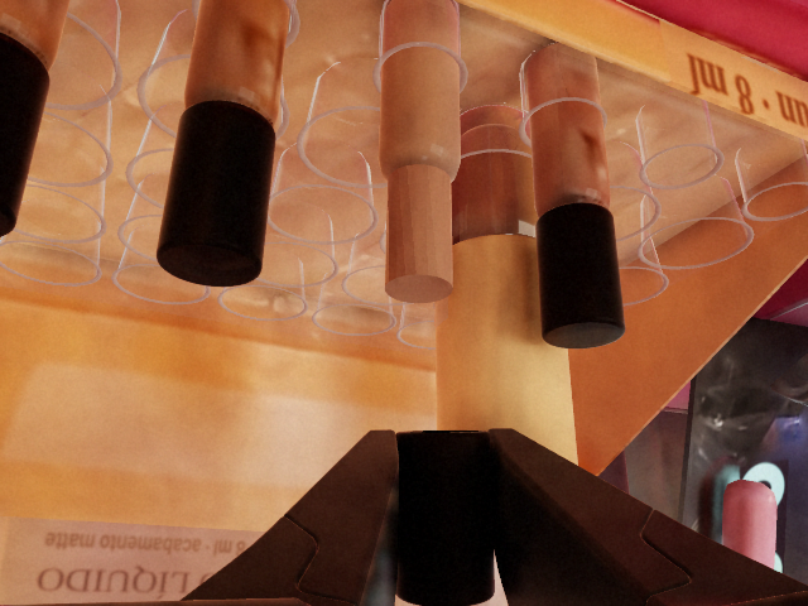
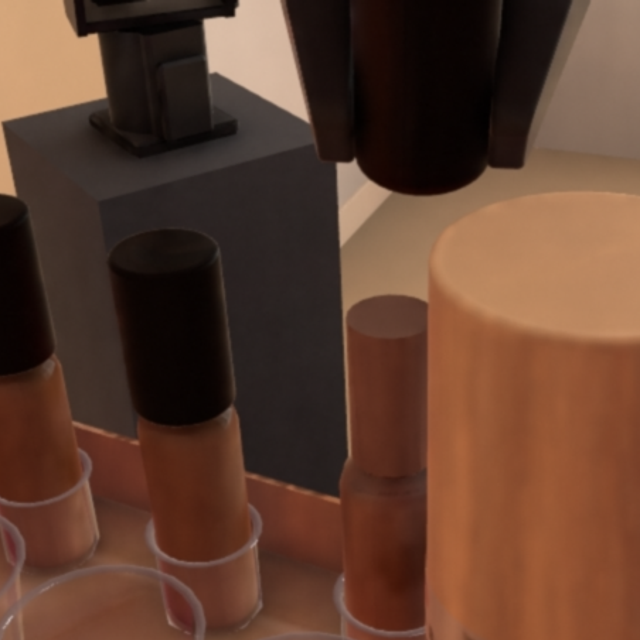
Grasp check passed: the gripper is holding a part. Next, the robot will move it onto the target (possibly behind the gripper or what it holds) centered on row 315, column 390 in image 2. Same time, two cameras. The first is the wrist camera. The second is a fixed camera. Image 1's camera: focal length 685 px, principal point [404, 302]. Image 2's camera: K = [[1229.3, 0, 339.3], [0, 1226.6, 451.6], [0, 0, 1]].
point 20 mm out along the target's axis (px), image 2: [388, 159]

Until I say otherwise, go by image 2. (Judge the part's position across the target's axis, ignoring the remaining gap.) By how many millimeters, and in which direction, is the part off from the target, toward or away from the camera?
4.2 mm toward the camera

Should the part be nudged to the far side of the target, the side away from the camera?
Yes
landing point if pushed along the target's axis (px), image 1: [440, 300]

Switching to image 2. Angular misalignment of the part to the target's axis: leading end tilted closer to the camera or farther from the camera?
farther

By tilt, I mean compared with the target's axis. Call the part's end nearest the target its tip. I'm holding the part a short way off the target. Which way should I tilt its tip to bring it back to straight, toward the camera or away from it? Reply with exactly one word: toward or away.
toward
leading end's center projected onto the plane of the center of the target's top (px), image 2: [422, 332]
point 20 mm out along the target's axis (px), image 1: [418, 411]
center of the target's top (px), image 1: [418, 289]
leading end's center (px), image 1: [442, 431]
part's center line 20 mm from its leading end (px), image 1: [445, 568]
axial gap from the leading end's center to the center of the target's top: 22.0 mm
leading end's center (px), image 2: [422, 156]
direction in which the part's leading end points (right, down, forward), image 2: [0.03, 0.64, 0.77]

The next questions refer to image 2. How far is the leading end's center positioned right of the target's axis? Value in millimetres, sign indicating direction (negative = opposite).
3.7

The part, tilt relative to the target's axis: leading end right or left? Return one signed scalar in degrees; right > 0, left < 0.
-1.0
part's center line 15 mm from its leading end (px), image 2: [426, 30]
